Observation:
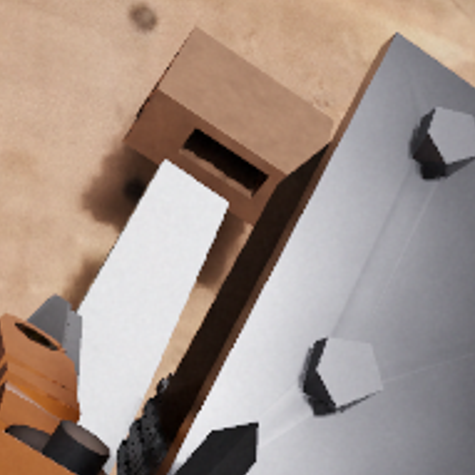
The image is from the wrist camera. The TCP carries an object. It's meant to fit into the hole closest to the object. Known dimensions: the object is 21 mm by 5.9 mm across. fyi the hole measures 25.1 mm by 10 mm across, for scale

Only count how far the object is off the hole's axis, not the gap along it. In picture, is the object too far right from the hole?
No
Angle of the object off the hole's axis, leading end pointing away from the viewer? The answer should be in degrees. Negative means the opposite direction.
-3
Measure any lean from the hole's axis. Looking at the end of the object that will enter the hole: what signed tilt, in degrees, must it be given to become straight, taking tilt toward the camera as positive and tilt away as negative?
-3°
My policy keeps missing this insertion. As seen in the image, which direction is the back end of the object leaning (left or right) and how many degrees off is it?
Left, 2 degrees
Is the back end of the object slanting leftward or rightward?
It slants leftward.
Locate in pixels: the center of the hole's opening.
(223, 163)
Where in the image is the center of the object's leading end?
(191, 188)
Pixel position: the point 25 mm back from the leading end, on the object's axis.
(163, 243)
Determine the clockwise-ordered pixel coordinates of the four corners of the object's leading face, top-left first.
(164, 159), (229, 202), (218, 216), (154, 173)
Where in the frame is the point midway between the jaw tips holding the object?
(97, 387)
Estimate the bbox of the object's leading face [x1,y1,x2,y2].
[154, 159, 229, 216]
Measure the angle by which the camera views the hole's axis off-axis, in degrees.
33
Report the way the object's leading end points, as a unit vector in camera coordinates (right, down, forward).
[0.28, -0.59, 0.76]
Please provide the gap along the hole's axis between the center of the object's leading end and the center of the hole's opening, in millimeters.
15.5
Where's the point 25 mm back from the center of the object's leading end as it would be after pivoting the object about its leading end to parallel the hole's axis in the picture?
(168, 240)
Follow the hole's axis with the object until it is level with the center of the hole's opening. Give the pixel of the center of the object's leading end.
(204, 159)
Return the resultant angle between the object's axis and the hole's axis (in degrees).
4
